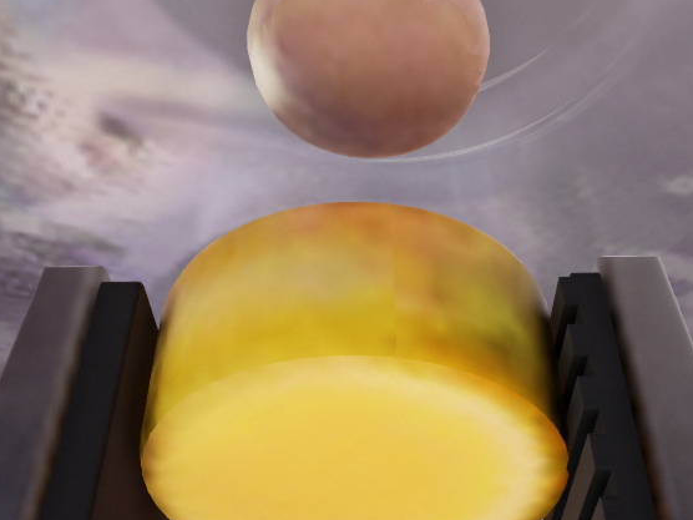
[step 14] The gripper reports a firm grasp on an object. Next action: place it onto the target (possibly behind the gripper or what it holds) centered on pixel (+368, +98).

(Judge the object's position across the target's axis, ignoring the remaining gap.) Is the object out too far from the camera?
Yes

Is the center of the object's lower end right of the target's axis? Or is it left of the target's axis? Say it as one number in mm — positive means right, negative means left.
-0.4

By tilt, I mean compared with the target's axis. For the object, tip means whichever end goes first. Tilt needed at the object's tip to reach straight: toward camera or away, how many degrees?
Toward, 6°

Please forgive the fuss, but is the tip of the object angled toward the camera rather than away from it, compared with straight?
No

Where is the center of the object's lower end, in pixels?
[354, 331]

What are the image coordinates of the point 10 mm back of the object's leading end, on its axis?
[350, 435]

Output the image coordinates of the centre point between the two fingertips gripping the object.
[352, 358]

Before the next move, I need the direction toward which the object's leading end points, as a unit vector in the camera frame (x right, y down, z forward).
[0.03, -0.68, 0.74]

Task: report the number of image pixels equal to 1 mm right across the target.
10.4

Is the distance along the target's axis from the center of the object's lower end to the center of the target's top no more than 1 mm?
No

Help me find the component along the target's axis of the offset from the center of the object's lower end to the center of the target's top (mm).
22.7

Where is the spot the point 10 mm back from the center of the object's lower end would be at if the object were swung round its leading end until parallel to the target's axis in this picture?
[349, 442]

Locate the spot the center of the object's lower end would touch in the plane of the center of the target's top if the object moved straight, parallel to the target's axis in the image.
[362, 140]
